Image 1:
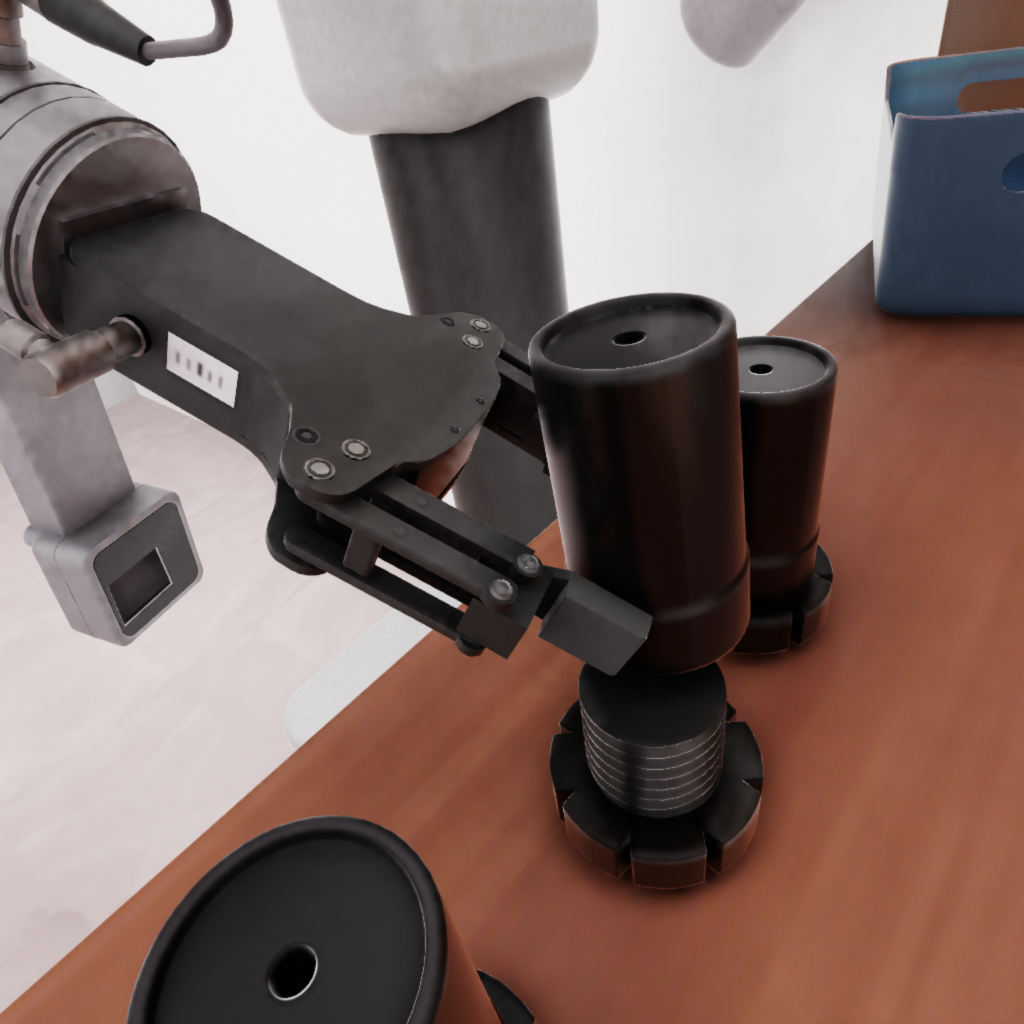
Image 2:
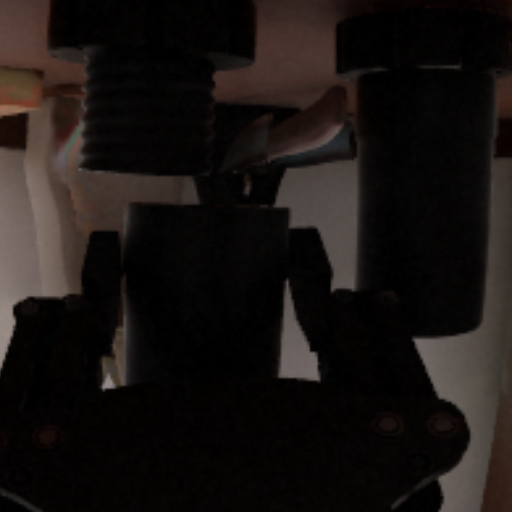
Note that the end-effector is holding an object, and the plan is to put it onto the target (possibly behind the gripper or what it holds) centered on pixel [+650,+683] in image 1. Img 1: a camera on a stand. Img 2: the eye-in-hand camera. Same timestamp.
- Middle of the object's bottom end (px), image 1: x=660, y=609
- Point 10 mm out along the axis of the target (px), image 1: x=649, y=655
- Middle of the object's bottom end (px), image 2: x=208, y=205
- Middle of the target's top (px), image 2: x=144, y=172
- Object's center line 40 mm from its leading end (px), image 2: x=202, y=353
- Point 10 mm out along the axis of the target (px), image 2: x=142, y=209
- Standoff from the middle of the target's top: 8.0 mm
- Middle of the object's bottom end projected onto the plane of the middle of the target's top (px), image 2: x=209, y=175
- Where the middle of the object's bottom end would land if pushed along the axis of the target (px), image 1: x=660, y=631
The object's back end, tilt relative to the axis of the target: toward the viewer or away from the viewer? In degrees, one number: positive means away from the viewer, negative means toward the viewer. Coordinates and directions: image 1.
1
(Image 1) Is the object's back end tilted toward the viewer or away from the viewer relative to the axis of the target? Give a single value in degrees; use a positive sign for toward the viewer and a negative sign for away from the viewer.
-1
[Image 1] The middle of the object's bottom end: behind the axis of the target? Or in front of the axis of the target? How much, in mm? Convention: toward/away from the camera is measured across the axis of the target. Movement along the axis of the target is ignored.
Behind, 16.9 mm
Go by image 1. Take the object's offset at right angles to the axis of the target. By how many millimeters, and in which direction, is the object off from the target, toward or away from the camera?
16.9 mm away from the camera
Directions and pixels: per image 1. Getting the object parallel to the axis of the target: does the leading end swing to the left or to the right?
Left
